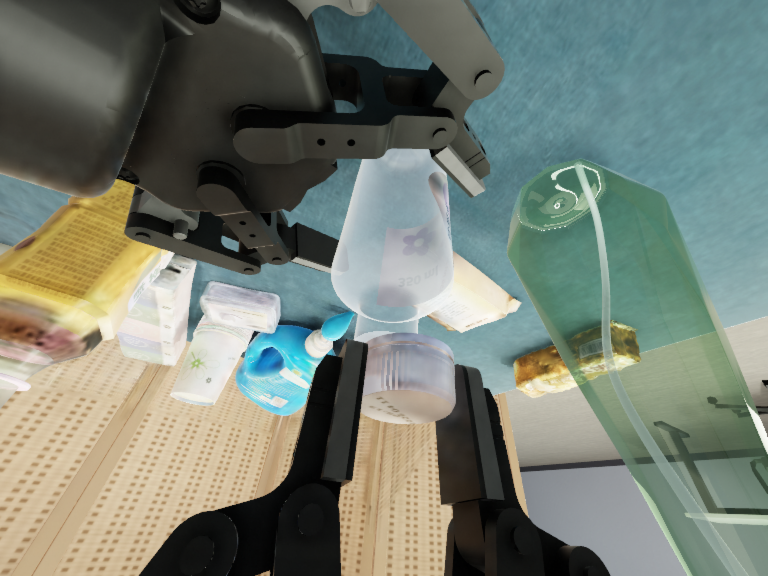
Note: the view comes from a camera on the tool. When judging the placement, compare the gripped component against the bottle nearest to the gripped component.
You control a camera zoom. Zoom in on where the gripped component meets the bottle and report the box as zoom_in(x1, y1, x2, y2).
zoom_in(310, 220, 530, 440)
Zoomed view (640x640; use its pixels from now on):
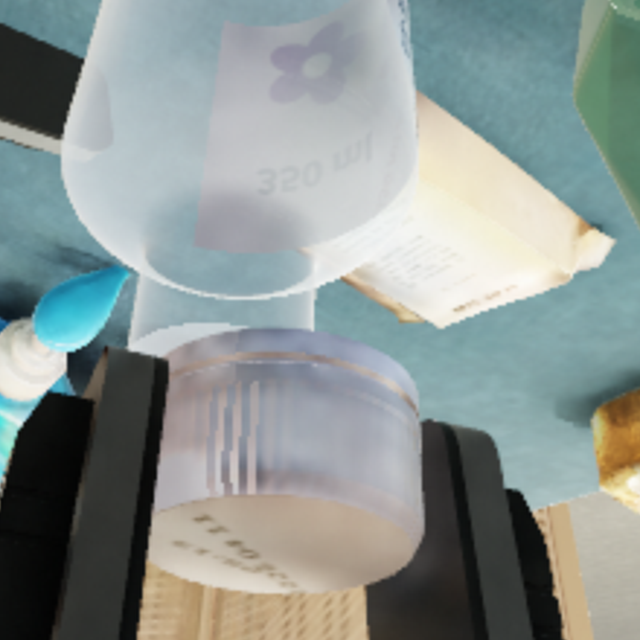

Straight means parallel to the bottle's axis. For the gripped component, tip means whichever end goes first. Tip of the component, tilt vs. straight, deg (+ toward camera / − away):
-3°

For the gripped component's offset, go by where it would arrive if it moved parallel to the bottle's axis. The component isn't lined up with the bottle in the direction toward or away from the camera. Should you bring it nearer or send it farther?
Farther

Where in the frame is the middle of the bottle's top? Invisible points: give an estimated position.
[218, 370]

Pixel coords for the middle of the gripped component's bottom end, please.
[277, 401]

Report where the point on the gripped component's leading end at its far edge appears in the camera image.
[271, 460]

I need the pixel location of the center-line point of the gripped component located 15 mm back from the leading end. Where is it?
[276, 527]

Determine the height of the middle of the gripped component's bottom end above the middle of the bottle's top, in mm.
8.0 mm

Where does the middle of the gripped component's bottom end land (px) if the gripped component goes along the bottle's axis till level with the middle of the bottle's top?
[279, 343]

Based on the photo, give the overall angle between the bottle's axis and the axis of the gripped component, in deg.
3 degrees
